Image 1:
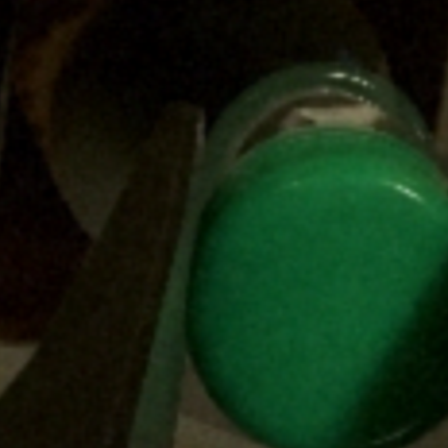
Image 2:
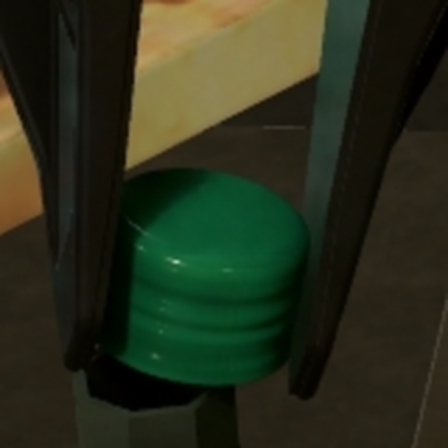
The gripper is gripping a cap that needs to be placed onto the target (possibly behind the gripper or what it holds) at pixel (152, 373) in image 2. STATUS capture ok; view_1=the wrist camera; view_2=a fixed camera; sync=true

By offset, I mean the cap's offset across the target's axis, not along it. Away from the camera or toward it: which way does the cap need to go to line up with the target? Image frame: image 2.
toward
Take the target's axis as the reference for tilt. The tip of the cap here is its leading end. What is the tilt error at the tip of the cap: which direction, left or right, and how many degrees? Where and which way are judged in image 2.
Left, 13.6°
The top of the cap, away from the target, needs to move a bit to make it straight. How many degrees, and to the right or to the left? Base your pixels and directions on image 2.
13.6° to the left
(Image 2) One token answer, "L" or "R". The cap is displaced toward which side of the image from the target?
R
